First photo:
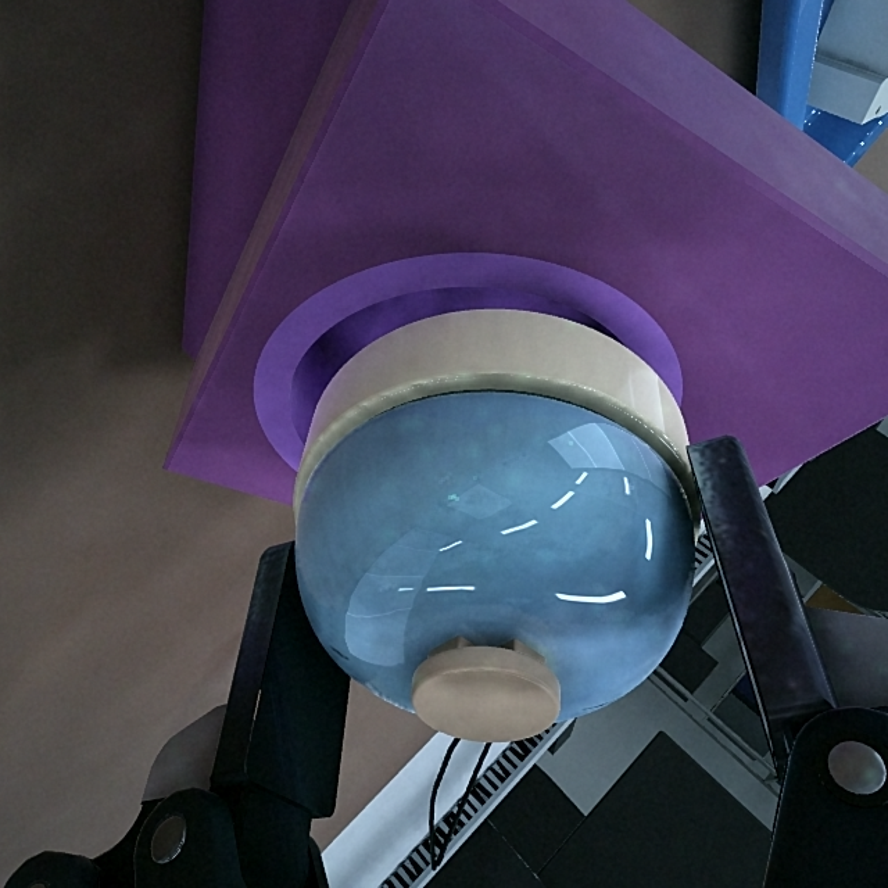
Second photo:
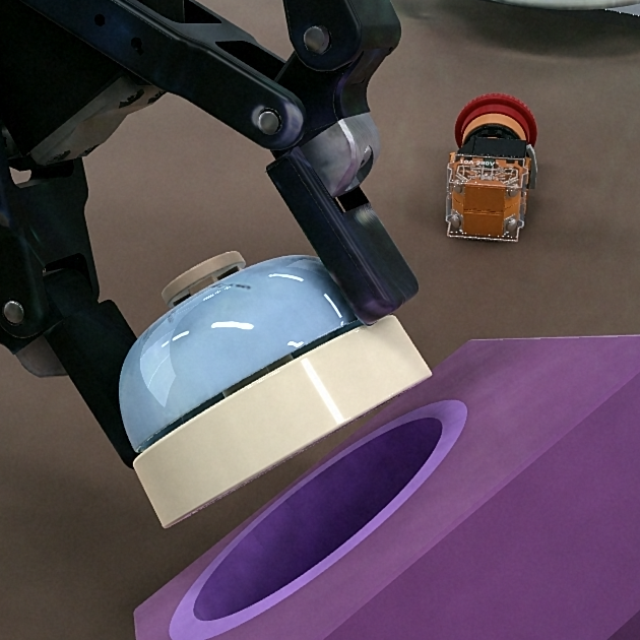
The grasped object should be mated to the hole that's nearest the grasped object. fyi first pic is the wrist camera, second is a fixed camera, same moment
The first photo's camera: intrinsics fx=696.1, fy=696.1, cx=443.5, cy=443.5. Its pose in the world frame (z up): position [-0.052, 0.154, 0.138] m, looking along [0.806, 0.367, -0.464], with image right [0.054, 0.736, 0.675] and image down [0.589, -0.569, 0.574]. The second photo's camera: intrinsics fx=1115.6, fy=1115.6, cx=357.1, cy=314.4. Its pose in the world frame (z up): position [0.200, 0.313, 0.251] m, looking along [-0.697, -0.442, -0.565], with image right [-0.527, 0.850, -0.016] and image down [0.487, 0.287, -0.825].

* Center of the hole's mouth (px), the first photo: [466, 421]
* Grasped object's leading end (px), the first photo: [494, 471]
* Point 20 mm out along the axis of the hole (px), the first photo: [466, 510]
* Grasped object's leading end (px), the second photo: [300, 451]
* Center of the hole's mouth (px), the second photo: [317, 513]
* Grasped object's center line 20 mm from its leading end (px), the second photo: [255, 371]
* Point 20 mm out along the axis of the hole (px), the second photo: [262, 442]
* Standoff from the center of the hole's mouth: 14 mm
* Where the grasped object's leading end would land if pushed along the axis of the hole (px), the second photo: [338, 500]
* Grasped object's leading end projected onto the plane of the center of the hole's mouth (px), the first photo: [492, 411]
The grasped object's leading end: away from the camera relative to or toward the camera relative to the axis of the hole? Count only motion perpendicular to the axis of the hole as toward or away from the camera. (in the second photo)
Toward
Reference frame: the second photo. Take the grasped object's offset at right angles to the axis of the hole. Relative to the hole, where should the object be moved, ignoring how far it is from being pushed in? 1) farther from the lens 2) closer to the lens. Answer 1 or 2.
1
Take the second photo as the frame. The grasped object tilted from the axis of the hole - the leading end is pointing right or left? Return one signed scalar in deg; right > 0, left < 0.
-8
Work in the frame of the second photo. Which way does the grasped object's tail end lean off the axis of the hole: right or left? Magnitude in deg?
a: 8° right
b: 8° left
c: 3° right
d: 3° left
a
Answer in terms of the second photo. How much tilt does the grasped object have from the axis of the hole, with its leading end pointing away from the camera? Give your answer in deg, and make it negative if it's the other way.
-10
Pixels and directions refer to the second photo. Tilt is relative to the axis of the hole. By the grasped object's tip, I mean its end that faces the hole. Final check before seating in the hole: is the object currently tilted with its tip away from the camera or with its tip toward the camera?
It is tilted with its tip 10° toward the camera.
